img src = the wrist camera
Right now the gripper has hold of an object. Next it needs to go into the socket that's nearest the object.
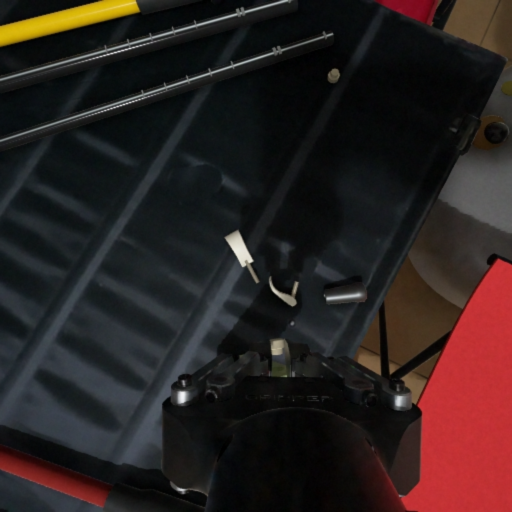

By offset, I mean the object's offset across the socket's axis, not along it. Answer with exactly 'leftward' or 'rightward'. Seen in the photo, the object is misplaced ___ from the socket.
rightward
